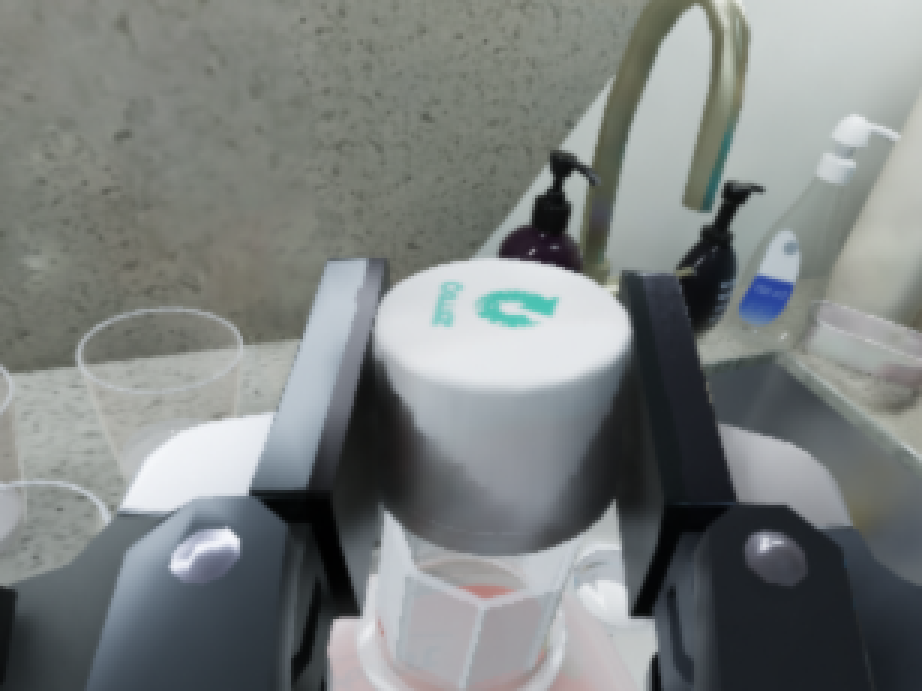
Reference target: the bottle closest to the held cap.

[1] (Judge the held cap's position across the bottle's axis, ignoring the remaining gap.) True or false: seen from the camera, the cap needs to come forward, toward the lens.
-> True
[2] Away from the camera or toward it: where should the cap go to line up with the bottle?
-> Toward it
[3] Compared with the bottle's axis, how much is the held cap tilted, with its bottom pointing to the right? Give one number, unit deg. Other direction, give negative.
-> 8
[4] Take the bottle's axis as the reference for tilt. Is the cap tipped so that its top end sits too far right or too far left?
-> left
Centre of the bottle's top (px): (487, 523)
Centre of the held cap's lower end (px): (499, 462)
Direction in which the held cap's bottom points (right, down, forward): [-0.08, 0.83, 0.56]
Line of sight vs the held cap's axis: 47°
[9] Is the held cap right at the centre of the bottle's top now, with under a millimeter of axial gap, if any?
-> No
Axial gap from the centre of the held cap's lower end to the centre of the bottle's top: 8.5 mm
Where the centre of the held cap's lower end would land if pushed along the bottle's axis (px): (489, 505)
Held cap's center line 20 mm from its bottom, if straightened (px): (527, 340)
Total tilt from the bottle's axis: 8°
